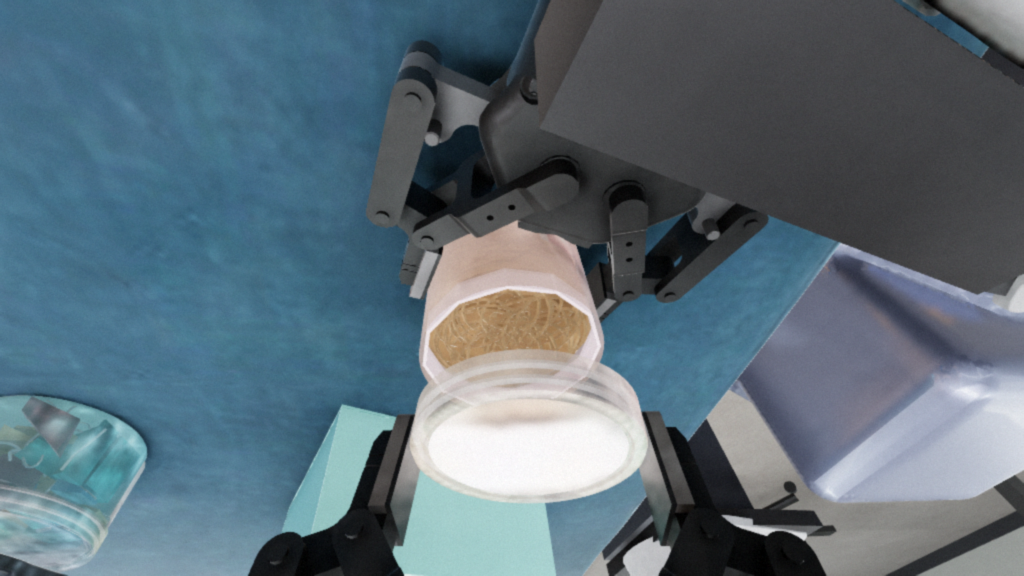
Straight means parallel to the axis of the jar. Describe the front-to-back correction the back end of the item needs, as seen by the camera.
Leaning toward the camera
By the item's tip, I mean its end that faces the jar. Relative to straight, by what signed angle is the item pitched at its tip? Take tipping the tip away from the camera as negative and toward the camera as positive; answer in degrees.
+2°
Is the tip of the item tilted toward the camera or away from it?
toward
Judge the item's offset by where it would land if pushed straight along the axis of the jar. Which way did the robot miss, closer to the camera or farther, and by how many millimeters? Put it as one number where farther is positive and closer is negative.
+5.3 mm
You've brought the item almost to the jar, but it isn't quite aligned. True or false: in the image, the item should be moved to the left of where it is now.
True
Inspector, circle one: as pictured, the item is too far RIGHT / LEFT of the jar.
Right
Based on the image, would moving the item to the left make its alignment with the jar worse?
No
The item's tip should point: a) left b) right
a
